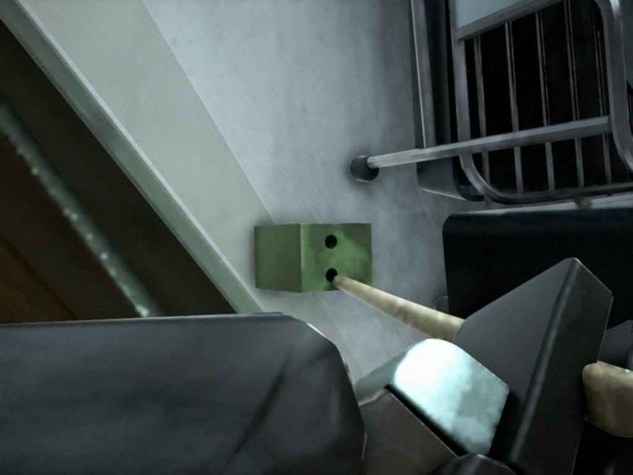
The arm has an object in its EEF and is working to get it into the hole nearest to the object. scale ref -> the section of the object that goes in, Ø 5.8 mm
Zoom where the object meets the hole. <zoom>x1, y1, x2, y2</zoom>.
<zoom>300, 210, 400, 310</zoom>
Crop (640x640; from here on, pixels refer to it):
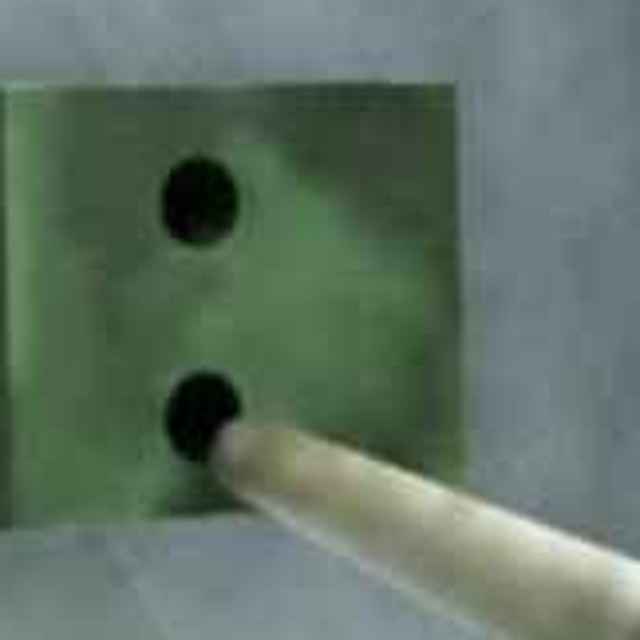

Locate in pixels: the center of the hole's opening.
[204, 417]

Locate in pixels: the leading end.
[248, 455]

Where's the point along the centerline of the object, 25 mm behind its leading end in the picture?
[295, 476]

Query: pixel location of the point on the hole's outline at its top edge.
[207, 370]

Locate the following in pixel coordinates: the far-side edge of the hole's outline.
[243, 420]

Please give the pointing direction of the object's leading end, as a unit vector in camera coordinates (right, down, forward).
[-0.09, 0.01, 1.00]

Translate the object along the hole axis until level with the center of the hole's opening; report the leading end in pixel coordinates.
[232, 454]

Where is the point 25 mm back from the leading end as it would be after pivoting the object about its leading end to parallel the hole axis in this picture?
[459, 471]

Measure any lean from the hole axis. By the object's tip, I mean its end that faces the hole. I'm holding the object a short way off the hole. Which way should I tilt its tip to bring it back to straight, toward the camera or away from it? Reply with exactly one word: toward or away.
toward

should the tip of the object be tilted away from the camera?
no

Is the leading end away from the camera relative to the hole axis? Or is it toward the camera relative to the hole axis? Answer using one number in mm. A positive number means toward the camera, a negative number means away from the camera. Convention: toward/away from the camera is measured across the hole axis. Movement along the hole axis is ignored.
-2.6

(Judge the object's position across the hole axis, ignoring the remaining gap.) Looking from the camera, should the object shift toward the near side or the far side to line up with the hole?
Near side

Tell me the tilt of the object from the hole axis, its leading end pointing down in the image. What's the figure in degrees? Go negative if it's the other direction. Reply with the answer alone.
-2

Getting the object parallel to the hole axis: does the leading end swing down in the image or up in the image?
down
